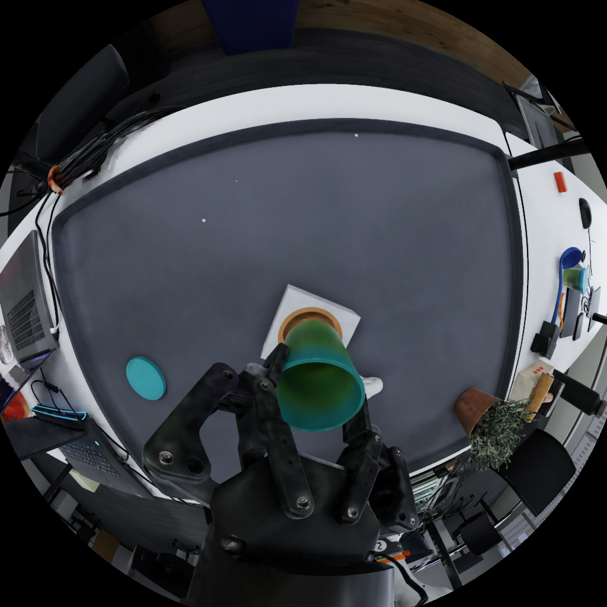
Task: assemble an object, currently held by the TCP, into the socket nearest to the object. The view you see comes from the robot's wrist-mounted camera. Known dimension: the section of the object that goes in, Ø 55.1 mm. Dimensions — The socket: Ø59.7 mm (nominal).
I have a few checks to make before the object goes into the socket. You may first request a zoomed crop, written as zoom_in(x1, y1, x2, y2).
zoom_in(180, 240, 360, 420)
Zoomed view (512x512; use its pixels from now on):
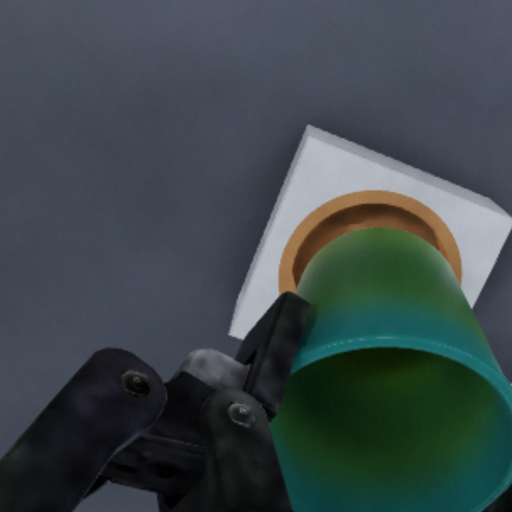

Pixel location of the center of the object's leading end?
[378, 297]

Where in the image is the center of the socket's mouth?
[371, 280]

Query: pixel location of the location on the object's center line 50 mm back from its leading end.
[380, 388]

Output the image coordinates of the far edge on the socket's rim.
[391, 348]

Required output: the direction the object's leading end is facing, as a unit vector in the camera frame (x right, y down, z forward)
[0.02, -0.31, 0.95]

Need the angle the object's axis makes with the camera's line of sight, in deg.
28.9°

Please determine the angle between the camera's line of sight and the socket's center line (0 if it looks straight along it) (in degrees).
21.6°

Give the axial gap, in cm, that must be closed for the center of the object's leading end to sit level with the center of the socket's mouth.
2.8 cm

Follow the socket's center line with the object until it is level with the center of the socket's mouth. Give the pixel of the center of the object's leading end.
[369, 268]

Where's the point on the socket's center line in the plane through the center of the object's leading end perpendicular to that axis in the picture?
[380, 310]

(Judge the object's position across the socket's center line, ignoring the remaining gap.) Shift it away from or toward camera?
Away

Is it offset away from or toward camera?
Toward

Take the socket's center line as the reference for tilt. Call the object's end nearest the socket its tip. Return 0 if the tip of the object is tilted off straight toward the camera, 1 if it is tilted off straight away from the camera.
0

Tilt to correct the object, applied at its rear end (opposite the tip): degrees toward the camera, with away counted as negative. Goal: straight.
4.9°

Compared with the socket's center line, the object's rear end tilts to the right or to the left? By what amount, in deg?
left, 7.1°

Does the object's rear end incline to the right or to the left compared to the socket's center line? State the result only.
left
